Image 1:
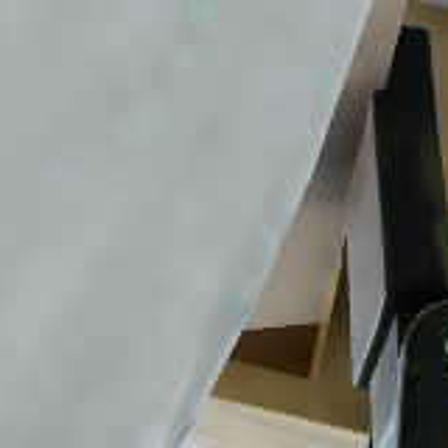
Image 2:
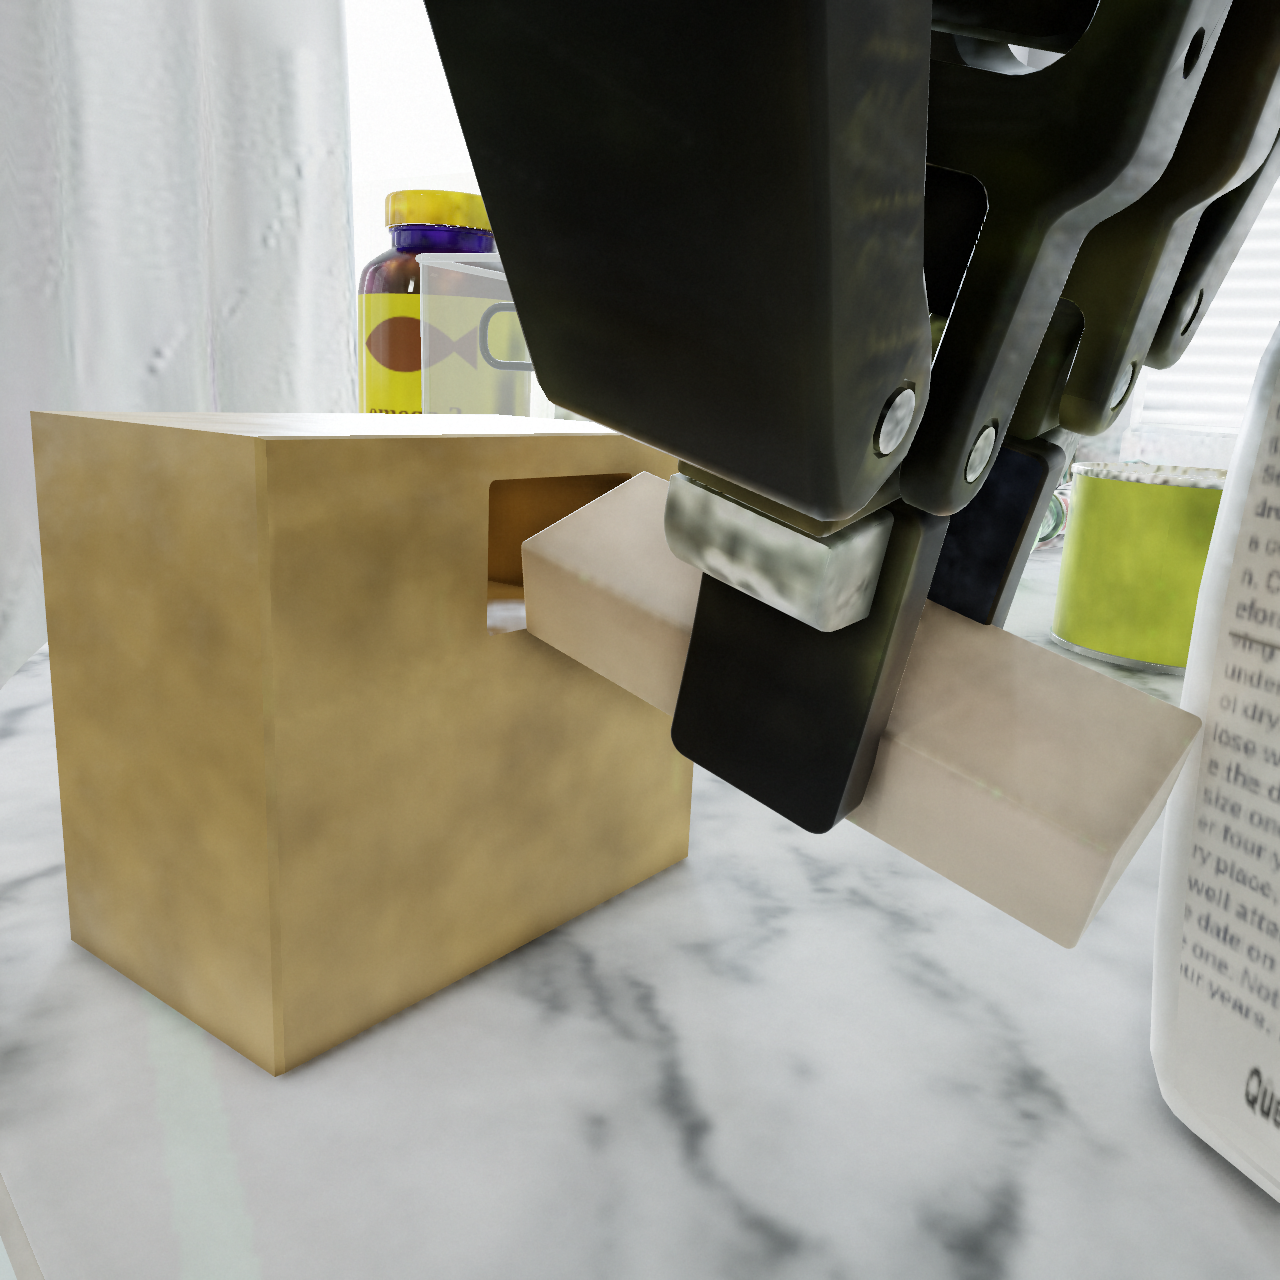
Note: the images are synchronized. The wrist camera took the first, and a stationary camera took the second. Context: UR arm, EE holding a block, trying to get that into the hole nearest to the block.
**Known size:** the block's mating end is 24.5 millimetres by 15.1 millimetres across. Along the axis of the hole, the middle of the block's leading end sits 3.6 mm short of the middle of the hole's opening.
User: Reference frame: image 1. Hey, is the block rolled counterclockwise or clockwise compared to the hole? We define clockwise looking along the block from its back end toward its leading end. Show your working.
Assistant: Across its leading end, its midline runs from (151, 295) to (314, 280)
Matched to the hole, that would run from (154, 268) to (314, 307)
So it's rolled about 21° counterclockwise
So: Counterclockwise
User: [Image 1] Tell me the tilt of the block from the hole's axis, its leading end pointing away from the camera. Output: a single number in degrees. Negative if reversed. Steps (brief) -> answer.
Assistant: If it were straight, the block would be seen about 16° from end-on
It's seen about 31° from end-on
Its back end leans 31 - 16 = 15° away from the camera, so its leading end points towards the camera
So: -15
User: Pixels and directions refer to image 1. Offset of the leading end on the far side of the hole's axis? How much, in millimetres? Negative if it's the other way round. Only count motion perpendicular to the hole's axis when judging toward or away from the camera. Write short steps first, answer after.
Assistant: Image 1: leading end at (233, 288), hole at (234, 291)
Image 2: leading end at (584, 548), hole at (564, 549)
Let g be the gap along the axis, d the offset away from image 1's camera, and s the offset to the right in image 1
s ≈ -0.2 mm
In image 1 it looks 0.5 mm out along the axis: 0.27 g + 0.96 d = 0.5
In image 2 it looks 2.8 mm out along the axis: 0.76 g + 0.25 d - 0.6 s = 2.8
Solving: g = 3.7 mm, d = -0.5 mm
So: -0.5
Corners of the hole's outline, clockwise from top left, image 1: (158, 207), (343, 251), (316, 381), (121, 332)
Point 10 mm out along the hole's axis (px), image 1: (236, 271)
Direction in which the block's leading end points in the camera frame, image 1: [-0.09, 0.67, 0.74]
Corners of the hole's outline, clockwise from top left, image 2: (489, 480), (632, 472), (626, 607), (486, 636)
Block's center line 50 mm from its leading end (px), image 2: (907, 713)
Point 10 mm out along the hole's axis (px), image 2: (620, 559)
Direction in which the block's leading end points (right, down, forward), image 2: [-0.76, -0.42, 0.50]
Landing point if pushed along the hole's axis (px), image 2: (564, 545)
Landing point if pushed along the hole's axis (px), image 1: (233, 294)
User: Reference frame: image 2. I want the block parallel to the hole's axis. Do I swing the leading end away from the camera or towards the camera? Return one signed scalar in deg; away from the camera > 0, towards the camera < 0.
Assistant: +3
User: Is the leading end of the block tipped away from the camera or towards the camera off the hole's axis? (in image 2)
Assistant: Towards
